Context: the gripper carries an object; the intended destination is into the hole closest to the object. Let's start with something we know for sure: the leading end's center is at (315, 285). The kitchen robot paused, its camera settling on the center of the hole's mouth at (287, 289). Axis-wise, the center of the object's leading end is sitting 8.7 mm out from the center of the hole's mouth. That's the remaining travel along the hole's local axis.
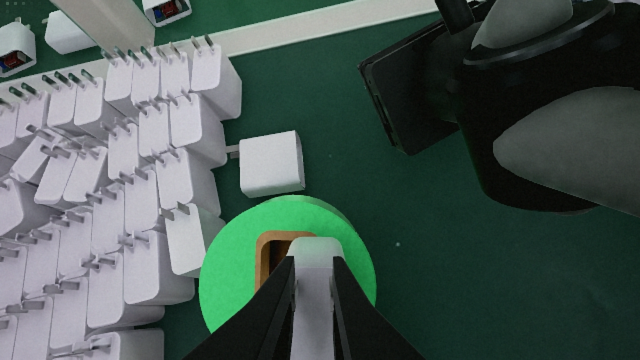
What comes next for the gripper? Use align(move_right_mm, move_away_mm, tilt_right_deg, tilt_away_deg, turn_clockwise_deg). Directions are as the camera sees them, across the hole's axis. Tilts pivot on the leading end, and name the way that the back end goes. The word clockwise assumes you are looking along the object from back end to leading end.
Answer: align(-14.4, 7.7, 0, -2, 1)
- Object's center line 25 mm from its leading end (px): (314, 305)
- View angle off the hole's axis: 20°
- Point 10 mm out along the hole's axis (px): (285, 296)
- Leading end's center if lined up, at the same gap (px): (285, 295)
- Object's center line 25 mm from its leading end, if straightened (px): (315, 304)
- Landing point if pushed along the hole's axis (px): (315, 280)
